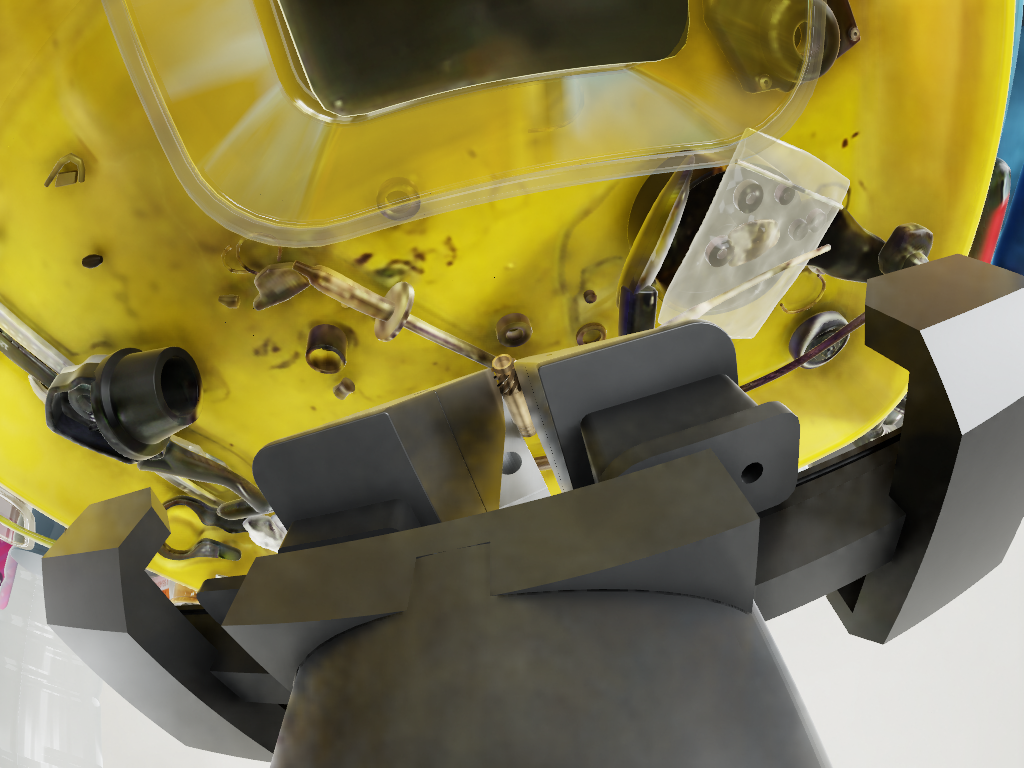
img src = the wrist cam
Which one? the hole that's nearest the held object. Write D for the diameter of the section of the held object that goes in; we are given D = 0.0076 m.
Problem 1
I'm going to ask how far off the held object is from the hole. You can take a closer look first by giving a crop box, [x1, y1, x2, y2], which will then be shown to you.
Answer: [460, 330, 630, 500]
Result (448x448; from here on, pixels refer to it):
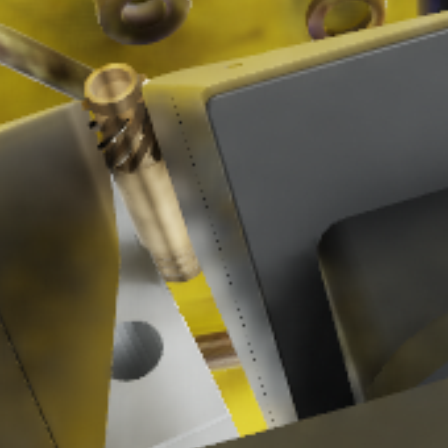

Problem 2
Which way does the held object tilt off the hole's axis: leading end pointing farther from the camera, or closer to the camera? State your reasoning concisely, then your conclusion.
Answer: If it were straight, the held object would be seen about 35° from end-on
It's seen about 39° from end-on
Its tail end leans 39 - 35 = 4° farther from the camera, so its leading end points closer to the camera
Answer: Closer

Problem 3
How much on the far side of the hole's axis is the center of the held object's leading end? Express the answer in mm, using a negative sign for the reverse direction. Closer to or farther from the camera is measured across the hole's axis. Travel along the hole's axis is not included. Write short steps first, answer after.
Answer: Leading end at (180, 261), hole at (129, 350)
Gap along the axis ≈ 0.7 mm
Pushed straight in, it lands at (181, 264)
Its miss has a component of 57.9 px farther from the camera
Scale that way ≈ 6.63 px/mm
Offset = 57.9 / 6.63 = 8.7 mm
Answer: 8.7
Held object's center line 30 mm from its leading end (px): (117, 101)
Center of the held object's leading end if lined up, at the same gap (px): (128, 347)
